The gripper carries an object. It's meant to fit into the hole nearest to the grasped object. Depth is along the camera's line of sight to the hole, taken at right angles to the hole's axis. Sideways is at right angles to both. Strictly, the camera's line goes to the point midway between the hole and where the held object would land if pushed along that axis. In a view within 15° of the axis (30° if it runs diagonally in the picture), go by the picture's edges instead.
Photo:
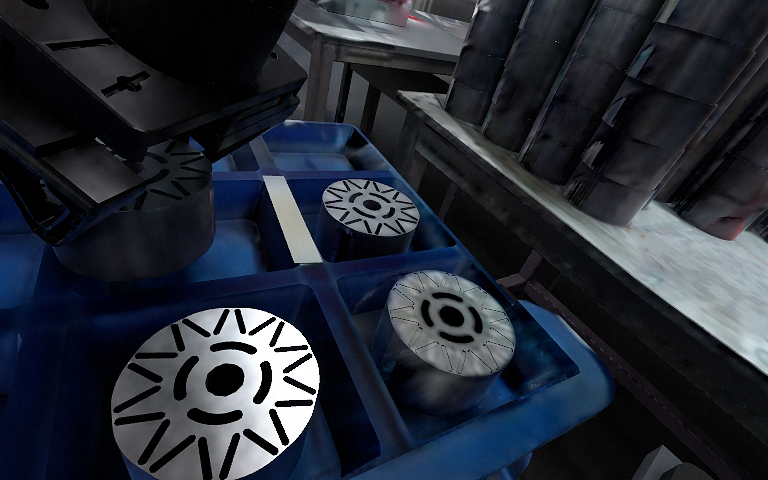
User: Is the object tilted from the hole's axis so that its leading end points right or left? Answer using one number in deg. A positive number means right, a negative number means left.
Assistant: 1
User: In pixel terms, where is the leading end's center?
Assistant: (141, 232)
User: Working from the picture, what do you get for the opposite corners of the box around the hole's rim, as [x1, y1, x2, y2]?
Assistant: [70, 179, 301, 300]
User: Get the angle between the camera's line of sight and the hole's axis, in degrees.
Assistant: 53 degrees
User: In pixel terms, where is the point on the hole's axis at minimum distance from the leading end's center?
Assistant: (191, 217)
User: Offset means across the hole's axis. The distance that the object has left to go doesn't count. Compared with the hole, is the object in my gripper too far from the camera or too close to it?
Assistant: It's too close to the camera.
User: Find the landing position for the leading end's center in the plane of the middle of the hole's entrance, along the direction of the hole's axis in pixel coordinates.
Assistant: (142, 239)
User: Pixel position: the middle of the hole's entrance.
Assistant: (192, 224)
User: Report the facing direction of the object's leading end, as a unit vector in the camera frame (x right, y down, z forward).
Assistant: [-0.23, 0.77, 0.60]
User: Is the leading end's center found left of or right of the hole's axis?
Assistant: Left
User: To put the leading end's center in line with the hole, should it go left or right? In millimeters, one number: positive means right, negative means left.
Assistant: 25.8
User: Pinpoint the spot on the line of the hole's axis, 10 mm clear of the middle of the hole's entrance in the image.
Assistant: (191, 210)
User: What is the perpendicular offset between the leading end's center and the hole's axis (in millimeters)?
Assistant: 27.8 mm
